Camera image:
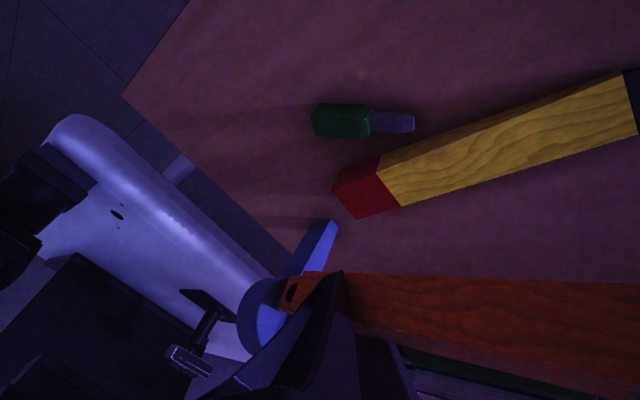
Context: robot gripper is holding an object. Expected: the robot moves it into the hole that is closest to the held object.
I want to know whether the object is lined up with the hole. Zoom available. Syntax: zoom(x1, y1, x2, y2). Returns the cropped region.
zoom(220, 230, 360, 370)
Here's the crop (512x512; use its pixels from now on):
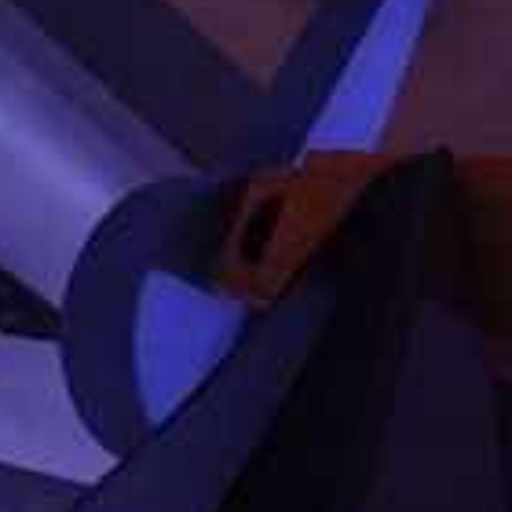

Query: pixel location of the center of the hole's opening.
(261, 324)

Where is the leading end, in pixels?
(252, 236)

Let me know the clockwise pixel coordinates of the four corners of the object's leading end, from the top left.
(254, 168), (296, 191), (251, 305), (206, 283)

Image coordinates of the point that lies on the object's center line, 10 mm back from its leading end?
(286, 241)

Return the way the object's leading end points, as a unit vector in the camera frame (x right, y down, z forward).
[-0.59, 0.15, 0.79]

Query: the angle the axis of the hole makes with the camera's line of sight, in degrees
39°

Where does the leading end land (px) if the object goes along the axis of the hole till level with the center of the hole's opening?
(236, 236)

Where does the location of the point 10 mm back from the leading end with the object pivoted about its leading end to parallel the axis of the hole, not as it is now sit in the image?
(293, 236)

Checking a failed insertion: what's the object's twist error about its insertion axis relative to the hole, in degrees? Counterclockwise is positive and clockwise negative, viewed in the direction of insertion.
9°

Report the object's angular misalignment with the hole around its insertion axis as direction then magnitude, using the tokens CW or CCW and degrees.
CCW 9

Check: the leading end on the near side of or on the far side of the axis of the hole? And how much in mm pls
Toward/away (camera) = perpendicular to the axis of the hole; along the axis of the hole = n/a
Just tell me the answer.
near side, 6.5 mm

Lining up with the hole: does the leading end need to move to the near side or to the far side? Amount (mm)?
far side, 6.5 mm

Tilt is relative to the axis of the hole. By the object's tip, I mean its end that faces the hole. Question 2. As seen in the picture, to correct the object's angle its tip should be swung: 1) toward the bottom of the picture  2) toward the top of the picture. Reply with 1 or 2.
1

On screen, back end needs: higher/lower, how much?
Higher, 5°
